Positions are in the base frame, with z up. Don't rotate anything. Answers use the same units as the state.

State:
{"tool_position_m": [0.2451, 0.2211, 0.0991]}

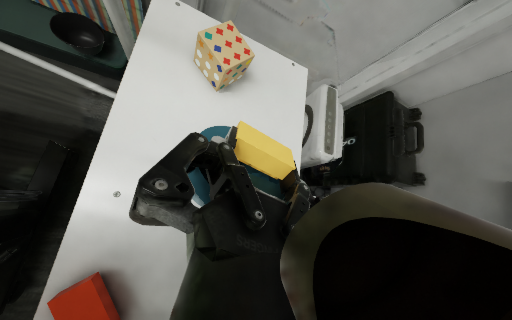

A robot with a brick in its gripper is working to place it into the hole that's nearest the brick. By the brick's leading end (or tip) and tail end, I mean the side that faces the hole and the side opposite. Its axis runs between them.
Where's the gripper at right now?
[0.2451, 0.2211, 0.0991]
